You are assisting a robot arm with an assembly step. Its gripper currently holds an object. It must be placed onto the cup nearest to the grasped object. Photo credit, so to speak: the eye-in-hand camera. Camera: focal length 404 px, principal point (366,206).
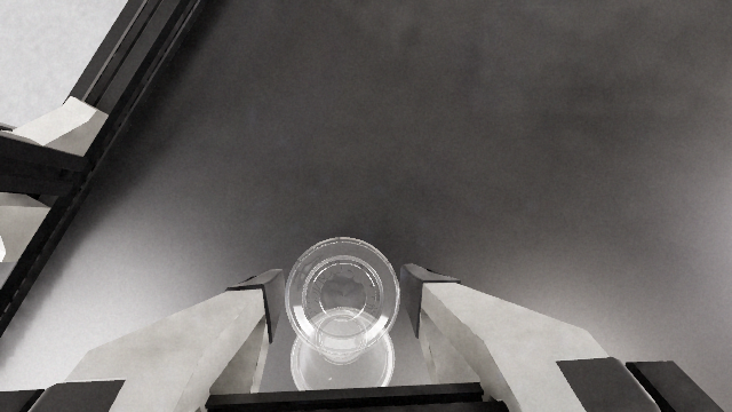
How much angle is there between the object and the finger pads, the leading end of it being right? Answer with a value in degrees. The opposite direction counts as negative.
0
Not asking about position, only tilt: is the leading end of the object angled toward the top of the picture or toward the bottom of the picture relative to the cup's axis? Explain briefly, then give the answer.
Leading end at (342,295)
10 mm back along its center line: (342,296)
If it were straight, that would be at (343,300)
The difference has a component of 3.7 px toward the top of the picture
At about 2.61 px/mm, that's 3.7 / 2.61 = 1.4 mm
Its rear end leans asin(1.4 / 10) = 8° that way, so its leading end points toward the bottom of the picture
Final answer: Down
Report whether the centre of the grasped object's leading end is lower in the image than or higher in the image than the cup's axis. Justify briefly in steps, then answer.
Leading end at (342,295), cup at (343,360)
Gap along the axis ≈ 4.5 mm
Pushed straight on, it lands at (342,293)
Its miss has a component of 67.1 px toward the top of the picture
Scale that way ≈ 2.41 px/mm
Offset = 67.1 / 2.41 = 27.8 mm
Final answer: Higher
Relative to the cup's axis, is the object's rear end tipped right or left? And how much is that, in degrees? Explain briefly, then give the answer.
Leading end at (342,295)
10 mm back along its center line: (342,296)
If it were straight, that would be at (343,300)
The difference has a component of 0.6 px left
At about 2.59 px/mm, that's 0.6 / 2.59 = 0.2 mm
Its rear end leans asin(0.2 / 10) = 1° that way, so its leading end points right
Final answer: Left, 1 deg
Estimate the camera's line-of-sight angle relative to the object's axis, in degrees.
2 deg
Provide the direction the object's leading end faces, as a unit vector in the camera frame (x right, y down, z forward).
[-0.06, 0.18, 0.98]
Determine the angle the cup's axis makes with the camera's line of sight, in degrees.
19 deg
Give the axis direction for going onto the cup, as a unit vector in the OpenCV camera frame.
[-0.08, 0.04, 1.00]
